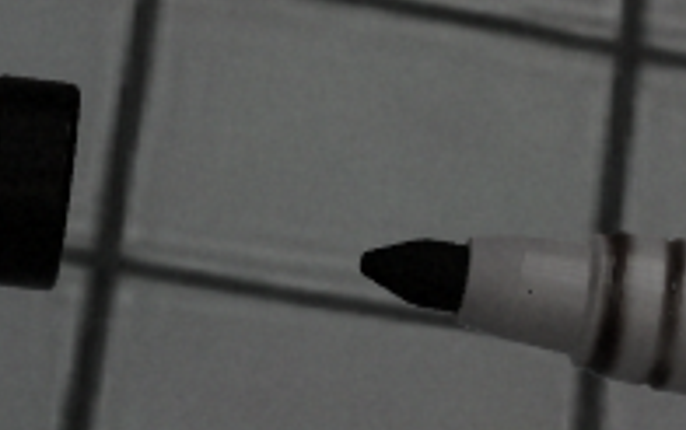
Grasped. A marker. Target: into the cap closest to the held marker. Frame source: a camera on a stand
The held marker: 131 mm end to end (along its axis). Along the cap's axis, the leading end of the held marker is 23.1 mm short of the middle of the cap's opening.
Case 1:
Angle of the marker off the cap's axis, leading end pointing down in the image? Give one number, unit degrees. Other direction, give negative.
-3
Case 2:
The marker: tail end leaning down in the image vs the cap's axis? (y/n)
yes
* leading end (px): (360, 262)
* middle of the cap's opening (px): (68, 188)
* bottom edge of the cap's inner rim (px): (58, 271)
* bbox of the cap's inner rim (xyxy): [57, 106, 79, 271]
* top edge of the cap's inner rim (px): (78, 105)
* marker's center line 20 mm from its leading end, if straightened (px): (616, 293)
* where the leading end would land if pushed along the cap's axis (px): (62, 225)
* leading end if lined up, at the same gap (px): (367, 225)
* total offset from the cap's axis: 4.0 mm
